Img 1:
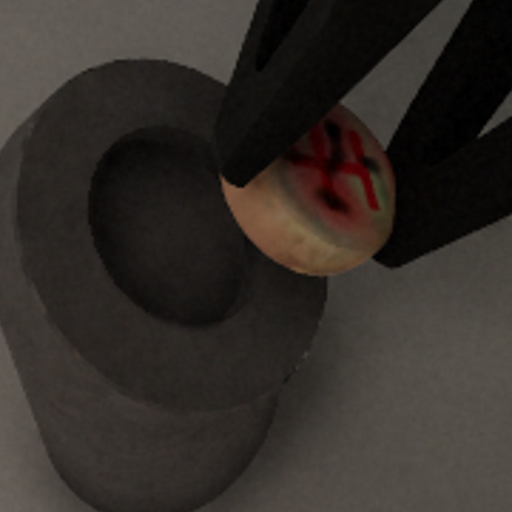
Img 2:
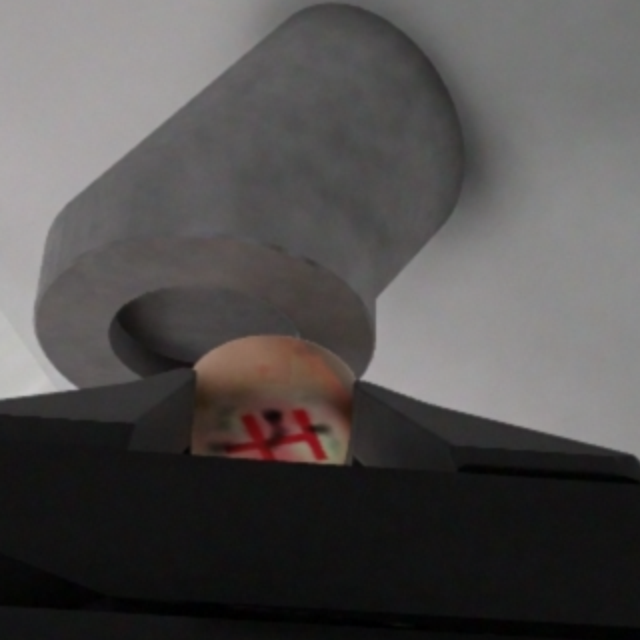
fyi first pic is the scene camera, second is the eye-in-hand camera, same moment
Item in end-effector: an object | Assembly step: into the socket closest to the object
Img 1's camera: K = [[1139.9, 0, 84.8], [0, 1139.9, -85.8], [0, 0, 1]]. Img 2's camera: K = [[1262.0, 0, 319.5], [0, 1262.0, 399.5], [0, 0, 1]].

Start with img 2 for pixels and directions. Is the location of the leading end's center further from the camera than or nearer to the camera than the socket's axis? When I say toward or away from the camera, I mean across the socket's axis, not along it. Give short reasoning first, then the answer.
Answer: Img 2: leading end at x=273, y=387, socket at x=205, y=343
Img 1: leading end at x=289, y=194, socket at x=179, y=222
Let g be the gap along the axis, d the offset away from img 2's camera, and s the offset to the right in img 2
s ≈ 11.0 mm
In img 2 it looks 5.9 mm out along the axis: 0.83 g + 0.56 d - 0.02 s = 5.9
In img 1 it looks 16.1 mm out along the axis: 0.58 g - 0.65 d + 0.5 s = 16.1
Solving: g = 11.5 mm, d = -6.1 mm
Answer: Nearer

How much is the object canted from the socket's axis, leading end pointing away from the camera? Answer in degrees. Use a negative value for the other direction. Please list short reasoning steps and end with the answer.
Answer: If it were straight, the object would be seen about 58° from end-on
It's seen about 50° from end-on
Its back end leans 58 - 50 = 8° nearer to the camera, so its leading end points further from the camera
Answer: +8
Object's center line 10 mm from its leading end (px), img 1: x=329, y=164
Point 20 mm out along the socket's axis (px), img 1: x=250, y=178
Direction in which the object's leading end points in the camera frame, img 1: [-0.46, 0.59, 0.66]
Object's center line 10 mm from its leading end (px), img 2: x=270, y=440
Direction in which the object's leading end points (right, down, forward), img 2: [0.01, -0.77, 0.63]
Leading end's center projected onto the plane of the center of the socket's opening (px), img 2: x=276, y=326
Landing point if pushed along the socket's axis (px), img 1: x=248, y=218

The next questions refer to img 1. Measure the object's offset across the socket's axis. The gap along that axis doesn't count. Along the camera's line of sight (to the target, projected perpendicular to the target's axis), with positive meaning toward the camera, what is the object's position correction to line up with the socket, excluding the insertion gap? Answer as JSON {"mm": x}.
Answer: {"mm": 11.7}

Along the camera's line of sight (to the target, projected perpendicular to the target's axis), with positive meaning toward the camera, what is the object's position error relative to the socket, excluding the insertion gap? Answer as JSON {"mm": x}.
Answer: {"mm": -11.7}
